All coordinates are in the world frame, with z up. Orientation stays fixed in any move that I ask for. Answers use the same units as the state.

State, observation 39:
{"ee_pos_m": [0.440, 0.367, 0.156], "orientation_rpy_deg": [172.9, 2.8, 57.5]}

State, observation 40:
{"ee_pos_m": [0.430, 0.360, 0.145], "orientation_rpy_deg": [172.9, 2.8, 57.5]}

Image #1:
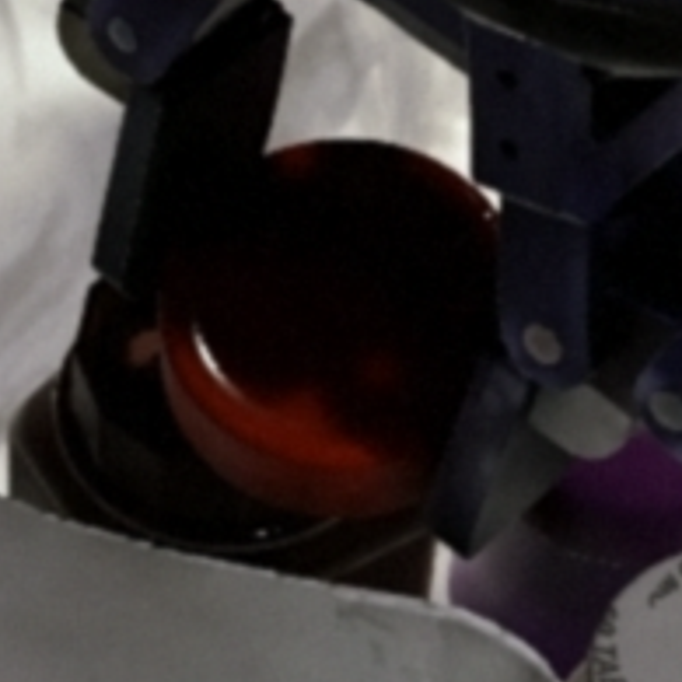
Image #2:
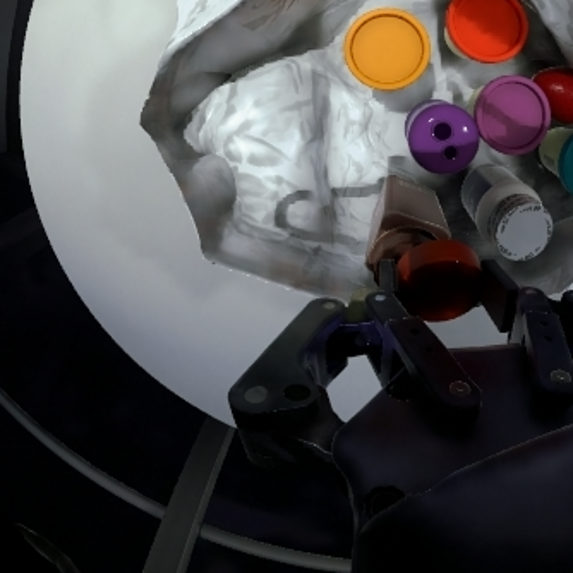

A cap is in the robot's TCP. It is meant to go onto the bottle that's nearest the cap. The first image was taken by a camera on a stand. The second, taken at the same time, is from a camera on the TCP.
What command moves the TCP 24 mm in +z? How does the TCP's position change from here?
[0.000, 0.000, 0.024]
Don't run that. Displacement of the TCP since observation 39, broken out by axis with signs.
[-0.010, -0.007, -0.011]
